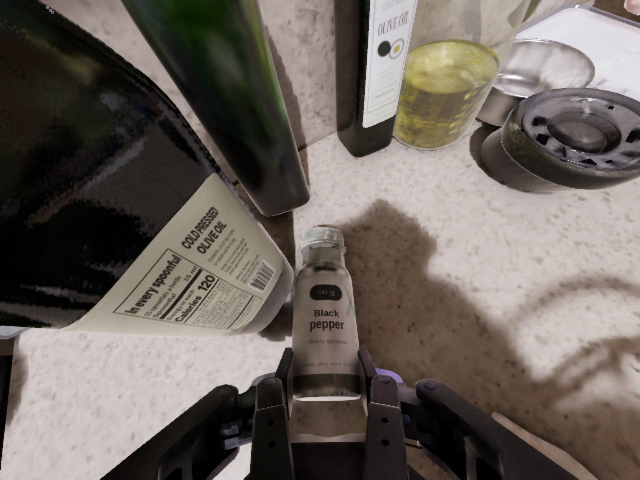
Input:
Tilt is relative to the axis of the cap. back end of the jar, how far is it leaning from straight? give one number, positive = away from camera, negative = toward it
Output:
-11°

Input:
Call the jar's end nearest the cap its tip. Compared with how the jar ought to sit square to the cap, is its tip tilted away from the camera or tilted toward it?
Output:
Away from the camera

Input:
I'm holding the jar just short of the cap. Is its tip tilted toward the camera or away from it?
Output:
Away from the camera.
